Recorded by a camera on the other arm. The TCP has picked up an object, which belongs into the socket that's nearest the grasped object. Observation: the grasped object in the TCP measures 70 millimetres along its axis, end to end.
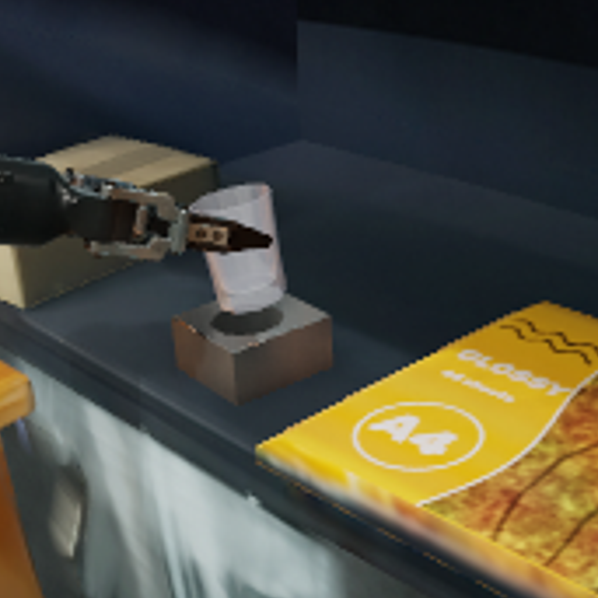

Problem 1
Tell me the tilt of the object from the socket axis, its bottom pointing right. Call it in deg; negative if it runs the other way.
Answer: 9

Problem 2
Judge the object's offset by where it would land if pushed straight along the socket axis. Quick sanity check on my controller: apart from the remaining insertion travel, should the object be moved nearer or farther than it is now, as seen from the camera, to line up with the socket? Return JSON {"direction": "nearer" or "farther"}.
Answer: {"direction": "nearer"}

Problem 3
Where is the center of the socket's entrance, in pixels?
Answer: [247, 319]

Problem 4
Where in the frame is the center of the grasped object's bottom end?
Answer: [254, 300]

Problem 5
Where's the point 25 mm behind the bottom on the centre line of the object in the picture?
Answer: [245, 264]

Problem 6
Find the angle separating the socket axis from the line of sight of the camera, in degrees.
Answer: 65

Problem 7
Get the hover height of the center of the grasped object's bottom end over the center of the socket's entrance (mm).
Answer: 3

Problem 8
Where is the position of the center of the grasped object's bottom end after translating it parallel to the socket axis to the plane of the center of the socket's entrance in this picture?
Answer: [254, 305]

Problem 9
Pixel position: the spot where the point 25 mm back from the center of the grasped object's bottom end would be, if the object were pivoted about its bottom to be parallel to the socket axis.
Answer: [251, 264]
